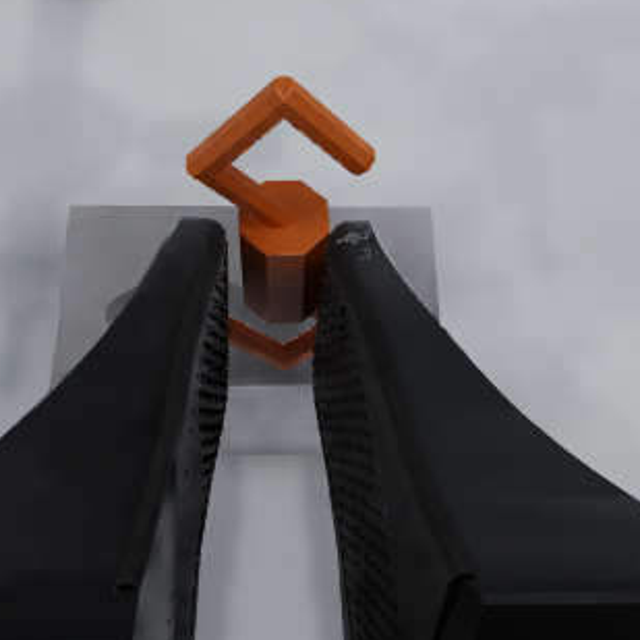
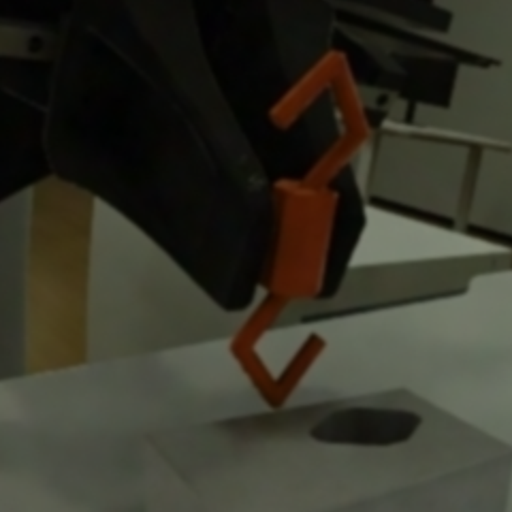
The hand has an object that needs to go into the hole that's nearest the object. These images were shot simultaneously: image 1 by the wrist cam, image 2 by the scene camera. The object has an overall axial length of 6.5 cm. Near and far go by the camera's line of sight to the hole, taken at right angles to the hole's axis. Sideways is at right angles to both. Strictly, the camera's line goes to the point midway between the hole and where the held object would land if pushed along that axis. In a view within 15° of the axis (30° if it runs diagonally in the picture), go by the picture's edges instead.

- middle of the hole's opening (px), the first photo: x=187, y=313
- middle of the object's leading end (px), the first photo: x=284, y=362
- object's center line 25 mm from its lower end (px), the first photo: x=284, y=283
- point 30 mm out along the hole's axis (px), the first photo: x=167, y=220
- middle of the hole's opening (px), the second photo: x=368, y=426
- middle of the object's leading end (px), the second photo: x=274, y=406
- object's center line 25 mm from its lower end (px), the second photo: x=290, y=279
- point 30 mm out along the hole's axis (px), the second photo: x=388, y=276
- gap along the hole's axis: 0.0024 m
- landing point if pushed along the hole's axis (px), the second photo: x=273, y=418
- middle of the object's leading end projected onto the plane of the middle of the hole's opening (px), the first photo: x=284, y=368
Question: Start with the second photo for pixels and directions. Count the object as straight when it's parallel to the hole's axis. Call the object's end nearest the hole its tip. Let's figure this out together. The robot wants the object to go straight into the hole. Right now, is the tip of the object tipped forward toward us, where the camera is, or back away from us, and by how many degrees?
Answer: Back away from us, 3 degrees.
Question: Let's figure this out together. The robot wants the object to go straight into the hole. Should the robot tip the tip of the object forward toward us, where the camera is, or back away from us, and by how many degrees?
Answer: Forward toward us, 3 degrees.
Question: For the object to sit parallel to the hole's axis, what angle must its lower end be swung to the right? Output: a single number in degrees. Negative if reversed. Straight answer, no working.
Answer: +2
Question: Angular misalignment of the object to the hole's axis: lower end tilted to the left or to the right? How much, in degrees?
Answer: 2 degrees left
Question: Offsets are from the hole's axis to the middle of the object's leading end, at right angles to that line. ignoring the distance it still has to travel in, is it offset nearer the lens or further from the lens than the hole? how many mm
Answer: nearer the lens, 1.9 mm
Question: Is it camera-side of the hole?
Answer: Yes.
